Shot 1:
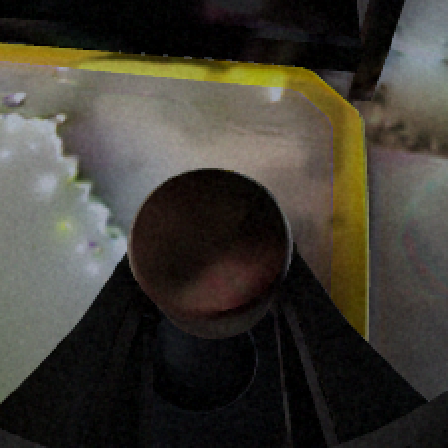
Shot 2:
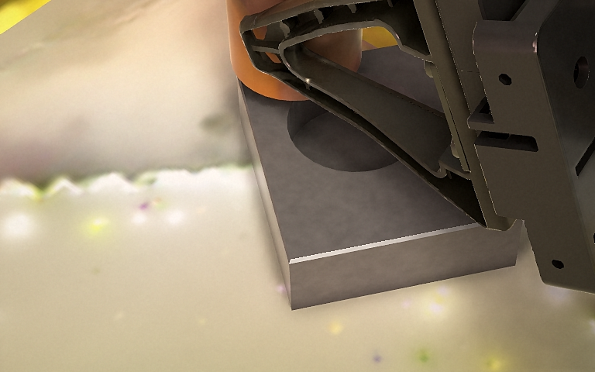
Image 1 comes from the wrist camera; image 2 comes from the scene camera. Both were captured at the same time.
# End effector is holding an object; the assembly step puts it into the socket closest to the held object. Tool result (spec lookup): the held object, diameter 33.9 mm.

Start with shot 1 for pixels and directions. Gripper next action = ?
Shift the object 5.6 mm left and 21.8 mm down in the image. Then guide it straight in.
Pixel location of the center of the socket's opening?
(195, 357)
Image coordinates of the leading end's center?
(214, 280)
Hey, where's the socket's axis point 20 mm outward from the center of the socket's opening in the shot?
(187, 353)
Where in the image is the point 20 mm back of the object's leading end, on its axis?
(212, 262)
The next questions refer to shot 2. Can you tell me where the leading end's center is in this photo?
(296, 54)
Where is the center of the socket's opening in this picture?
(355, 120)
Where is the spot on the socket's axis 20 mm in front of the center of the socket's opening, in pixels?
(355, 63)
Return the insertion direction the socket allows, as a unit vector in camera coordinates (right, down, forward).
[0.03, 0.65, 0.76]
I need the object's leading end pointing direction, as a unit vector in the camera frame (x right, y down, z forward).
[0.02, 0.66, 0.75]
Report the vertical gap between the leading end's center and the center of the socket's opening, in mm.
7.4 mm
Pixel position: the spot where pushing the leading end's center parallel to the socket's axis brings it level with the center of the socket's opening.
(296, 74)
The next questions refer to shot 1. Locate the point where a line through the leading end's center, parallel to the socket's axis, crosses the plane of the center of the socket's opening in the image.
(215, 286)
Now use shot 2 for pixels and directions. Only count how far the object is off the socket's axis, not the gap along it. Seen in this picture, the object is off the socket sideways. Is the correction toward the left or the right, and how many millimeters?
Toward the right, 14.8 mm
